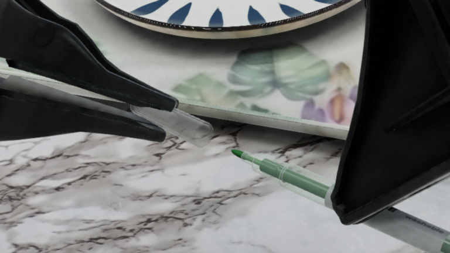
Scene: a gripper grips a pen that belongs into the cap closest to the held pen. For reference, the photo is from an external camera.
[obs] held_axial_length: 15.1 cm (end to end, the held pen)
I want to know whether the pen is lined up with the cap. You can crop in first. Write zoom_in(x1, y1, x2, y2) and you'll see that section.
zoom_in(190, 100, 310, 220)
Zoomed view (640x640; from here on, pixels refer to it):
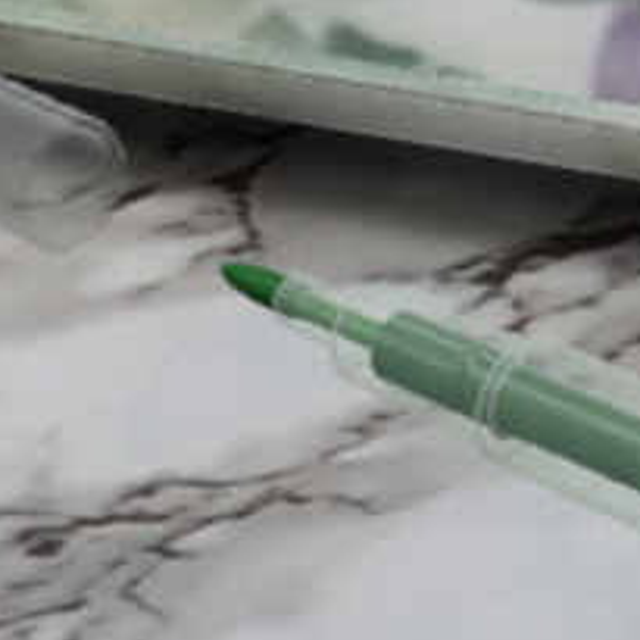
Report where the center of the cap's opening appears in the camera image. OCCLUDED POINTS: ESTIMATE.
(72, 186)
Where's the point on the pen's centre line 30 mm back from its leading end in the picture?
(549, 414)
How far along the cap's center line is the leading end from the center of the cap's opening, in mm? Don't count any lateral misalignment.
16.7 mm
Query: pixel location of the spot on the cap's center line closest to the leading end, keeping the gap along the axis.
(225, 262)
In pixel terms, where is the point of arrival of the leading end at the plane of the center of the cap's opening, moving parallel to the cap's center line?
(67, 191)
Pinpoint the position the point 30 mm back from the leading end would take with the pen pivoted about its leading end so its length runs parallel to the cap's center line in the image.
(511, 411)
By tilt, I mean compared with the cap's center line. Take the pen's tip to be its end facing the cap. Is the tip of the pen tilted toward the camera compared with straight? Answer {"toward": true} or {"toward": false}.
{"toward": true}
